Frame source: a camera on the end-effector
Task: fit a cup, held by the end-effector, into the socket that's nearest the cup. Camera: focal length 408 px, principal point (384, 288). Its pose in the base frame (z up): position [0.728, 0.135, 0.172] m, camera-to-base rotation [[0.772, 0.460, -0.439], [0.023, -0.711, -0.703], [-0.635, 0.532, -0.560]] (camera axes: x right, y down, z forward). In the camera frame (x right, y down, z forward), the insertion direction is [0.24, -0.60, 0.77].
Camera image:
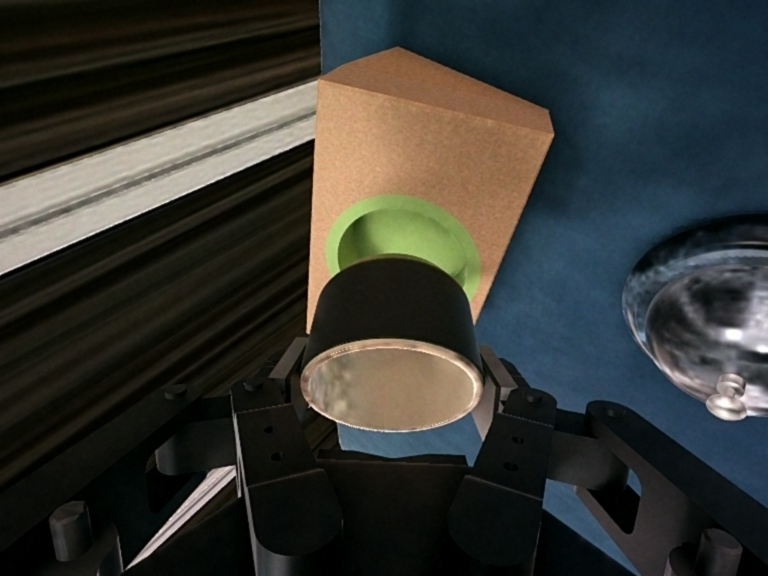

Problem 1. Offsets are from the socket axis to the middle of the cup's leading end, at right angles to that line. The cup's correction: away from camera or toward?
Away from the camera.
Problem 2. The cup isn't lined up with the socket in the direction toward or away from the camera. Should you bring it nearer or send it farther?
Farther
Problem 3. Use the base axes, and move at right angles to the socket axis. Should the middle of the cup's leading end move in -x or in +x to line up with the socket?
-x
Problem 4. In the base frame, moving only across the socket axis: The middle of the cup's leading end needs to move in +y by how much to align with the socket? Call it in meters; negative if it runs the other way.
-0.009
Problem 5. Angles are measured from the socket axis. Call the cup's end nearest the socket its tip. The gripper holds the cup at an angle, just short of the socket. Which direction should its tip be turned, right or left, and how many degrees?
Right, 14 degrees
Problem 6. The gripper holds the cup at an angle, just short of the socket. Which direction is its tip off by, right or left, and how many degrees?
Left, 14 degrees
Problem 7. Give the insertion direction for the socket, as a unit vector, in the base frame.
[-0.43, -0.11, -0.90]
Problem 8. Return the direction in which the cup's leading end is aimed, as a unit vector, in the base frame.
[-0.61, 0.05, -0.79]
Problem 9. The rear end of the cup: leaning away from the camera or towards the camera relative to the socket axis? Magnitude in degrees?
away, 7°
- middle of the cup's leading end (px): (393, 297)
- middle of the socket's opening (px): (400, 267)
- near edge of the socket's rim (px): (420, 212)
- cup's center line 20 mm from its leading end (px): (392, 339)
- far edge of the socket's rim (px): (383, 312)
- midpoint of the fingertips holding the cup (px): (391, 367)
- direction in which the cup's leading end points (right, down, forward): [0.03, -0.74, 0.67]
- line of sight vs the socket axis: 37°
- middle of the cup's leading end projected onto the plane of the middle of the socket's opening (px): (409, 253)
